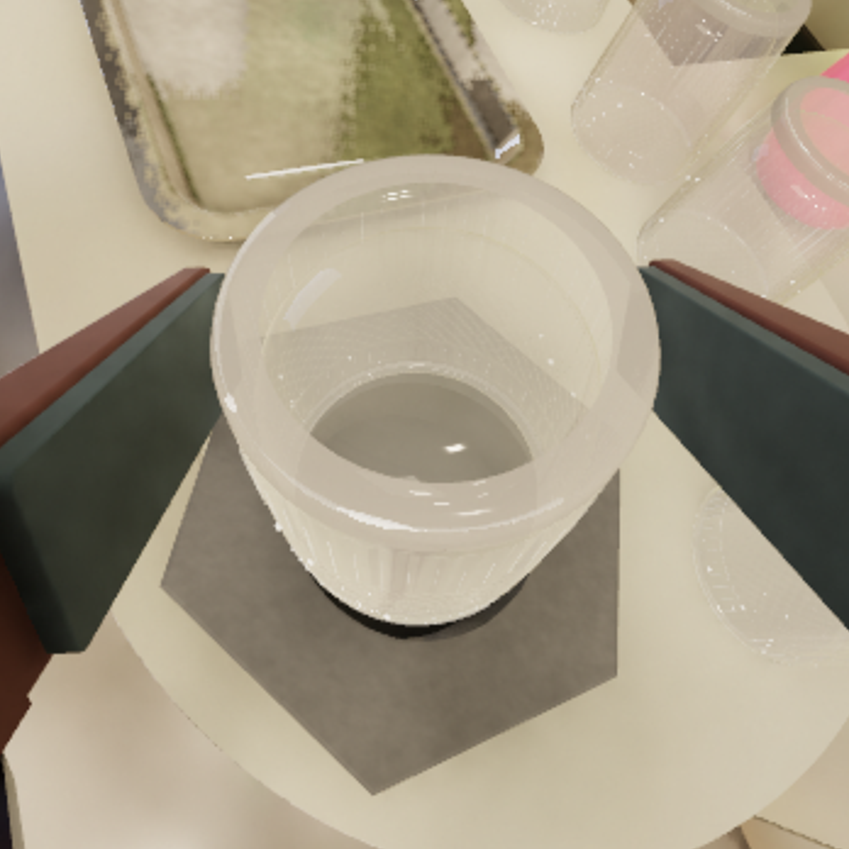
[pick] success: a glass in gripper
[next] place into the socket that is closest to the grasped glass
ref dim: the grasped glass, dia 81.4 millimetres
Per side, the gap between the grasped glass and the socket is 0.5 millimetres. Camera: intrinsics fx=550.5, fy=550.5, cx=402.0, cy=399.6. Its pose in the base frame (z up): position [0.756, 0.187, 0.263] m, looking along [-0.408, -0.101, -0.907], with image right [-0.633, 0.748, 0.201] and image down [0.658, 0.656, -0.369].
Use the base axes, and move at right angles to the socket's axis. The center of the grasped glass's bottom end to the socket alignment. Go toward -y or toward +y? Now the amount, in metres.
0.0055 m +y
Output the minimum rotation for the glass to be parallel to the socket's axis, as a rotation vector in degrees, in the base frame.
[-10, -6, 0]
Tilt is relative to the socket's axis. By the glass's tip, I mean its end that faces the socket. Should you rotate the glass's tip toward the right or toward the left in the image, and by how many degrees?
Toward the left, 11°
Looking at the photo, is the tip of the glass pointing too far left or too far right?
It's pointing too far right.
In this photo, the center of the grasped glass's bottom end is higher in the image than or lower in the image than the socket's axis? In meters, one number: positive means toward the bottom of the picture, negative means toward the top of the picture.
-0.0036
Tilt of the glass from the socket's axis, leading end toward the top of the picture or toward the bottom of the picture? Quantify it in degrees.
2° down
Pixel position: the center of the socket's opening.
(422, 500)
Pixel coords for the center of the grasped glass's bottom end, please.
(416, 481)
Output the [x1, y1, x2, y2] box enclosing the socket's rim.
[290, 382, 542, 639]
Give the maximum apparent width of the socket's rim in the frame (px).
262
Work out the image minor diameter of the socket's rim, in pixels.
246
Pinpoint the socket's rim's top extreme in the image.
(420, 382)
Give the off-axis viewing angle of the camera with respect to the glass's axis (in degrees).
16
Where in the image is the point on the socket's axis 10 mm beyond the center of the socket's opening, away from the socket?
(429, 493)
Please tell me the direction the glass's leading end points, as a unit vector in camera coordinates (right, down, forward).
[-0.01, 0.41, 0.91]
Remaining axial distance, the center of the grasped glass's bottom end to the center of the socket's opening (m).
Hard to tell at this size: about 0.0000 to 0.0170 m. A closer look would settle it.
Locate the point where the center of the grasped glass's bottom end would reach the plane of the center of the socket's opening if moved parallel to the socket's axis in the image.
(409, 488)
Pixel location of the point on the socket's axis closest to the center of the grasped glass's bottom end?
(429, 493)
